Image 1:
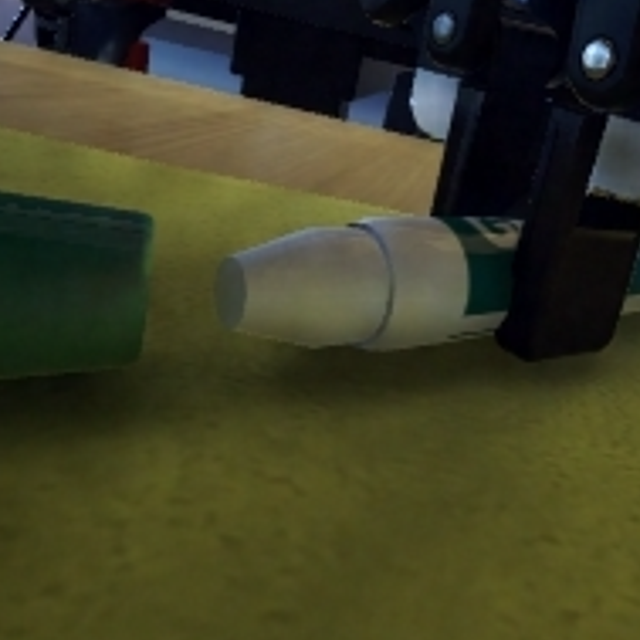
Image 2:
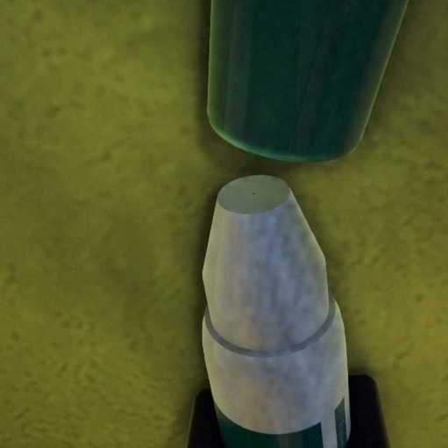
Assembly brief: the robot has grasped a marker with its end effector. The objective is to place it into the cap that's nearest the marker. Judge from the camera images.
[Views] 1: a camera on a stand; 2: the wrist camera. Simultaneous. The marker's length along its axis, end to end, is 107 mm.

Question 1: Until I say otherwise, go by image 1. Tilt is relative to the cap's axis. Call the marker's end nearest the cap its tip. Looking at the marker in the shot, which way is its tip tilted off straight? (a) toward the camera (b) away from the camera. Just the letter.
a
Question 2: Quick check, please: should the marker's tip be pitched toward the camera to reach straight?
No
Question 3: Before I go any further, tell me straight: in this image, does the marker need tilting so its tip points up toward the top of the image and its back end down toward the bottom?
Yes
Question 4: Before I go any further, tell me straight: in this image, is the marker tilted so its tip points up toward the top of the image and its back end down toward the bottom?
No
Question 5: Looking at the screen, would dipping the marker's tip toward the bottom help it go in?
No
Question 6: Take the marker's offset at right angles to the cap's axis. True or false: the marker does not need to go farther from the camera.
False
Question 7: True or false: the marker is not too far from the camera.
True
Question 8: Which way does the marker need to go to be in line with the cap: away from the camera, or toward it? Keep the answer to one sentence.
It needs to go away from the camera.
